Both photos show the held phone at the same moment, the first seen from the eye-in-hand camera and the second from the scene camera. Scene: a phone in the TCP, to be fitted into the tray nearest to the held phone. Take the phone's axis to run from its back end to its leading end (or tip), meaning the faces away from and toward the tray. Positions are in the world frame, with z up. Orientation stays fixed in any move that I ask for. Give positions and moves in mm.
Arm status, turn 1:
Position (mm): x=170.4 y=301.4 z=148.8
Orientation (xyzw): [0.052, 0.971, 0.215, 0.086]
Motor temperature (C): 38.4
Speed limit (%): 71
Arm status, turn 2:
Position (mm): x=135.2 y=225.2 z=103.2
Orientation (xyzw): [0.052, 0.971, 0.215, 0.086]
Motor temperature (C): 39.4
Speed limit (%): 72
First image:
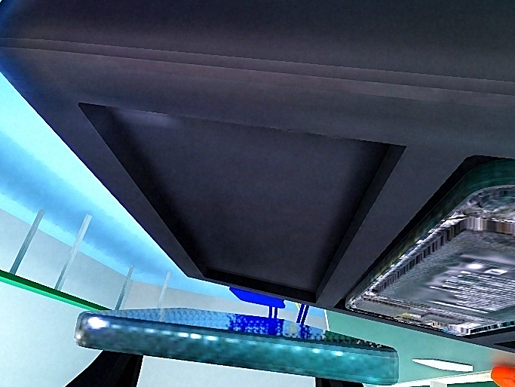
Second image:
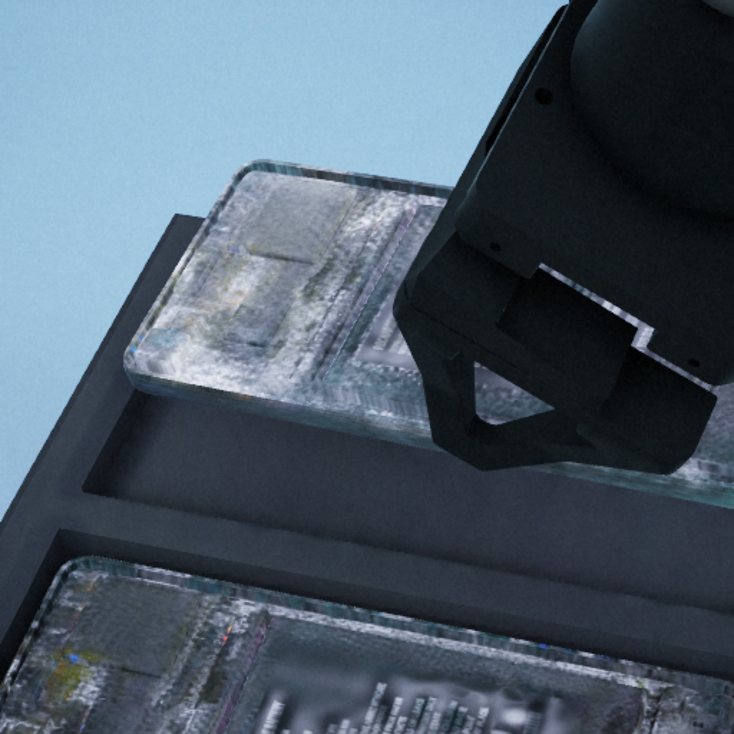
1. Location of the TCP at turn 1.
x=170.4 y=301.4 z=148.8

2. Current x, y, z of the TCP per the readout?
x=135.2 y=225.2 z=103.2
